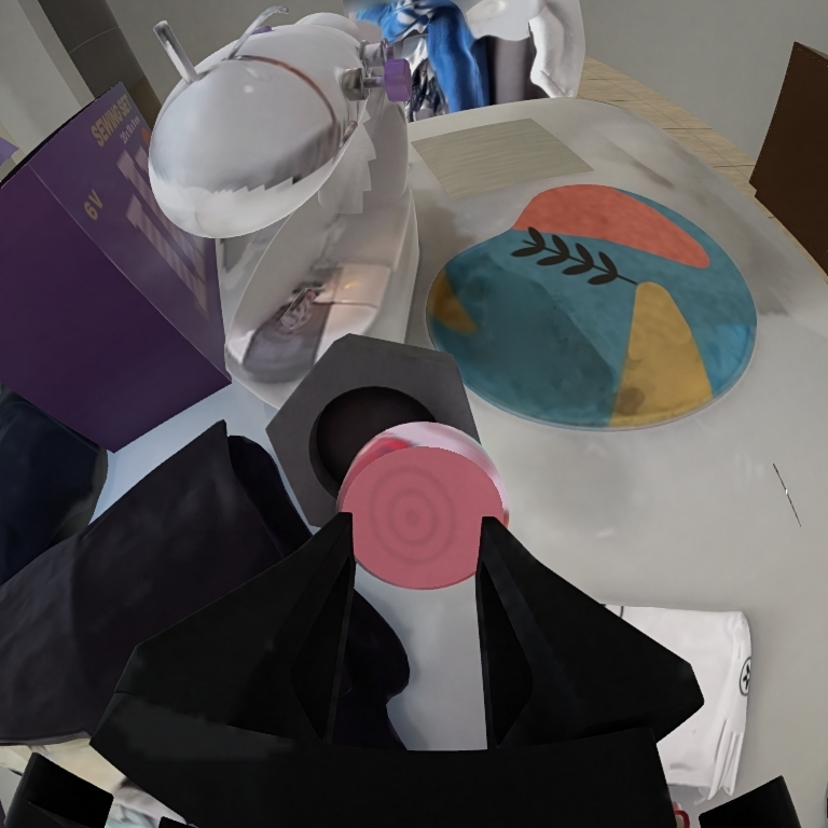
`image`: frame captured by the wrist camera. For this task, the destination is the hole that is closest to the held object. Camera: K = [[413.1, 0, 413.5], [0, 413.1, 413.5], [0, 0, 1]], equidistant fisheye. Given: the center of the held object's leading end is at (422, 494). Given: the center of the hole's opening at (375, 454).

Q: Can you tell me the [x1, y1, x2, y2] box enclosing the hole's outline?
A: [308, 386, 445, 514]

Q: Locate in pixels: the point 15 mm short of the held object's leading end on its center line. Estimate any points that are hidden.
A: (422, 518)

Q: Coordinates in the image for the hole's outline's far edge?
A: (368, 513)

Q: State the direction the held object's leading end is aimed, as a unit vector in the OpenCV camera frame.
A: [0.02, -0.24, 0.97]

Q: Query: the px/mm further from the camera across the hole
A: 2.7

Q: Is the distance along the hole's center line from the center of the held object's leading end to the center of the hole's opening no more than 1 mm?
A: no

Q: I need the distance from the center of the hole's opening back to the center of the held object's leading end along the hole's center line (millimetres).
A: 19.4 mm

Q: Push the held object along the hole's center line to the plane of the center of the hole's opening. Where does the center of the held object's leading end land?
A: (423, 468)

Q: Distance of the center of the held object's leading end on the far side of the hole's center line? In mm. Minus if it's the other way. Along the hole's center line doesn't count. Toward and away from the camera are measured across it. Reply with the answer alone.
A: 2.6

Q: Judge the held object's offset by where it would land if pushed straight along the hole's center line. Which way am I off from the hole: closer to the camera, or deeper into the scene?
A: Deeper into the scene.

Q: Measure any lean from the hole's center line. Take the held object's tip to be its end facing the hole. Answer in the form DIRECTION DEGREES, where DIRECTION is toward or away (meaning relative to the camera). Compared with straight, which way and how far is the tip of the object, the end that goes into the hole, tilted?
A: away 2.9

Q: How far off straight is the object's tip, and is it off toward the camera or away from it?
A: 2.9°, away from the camera
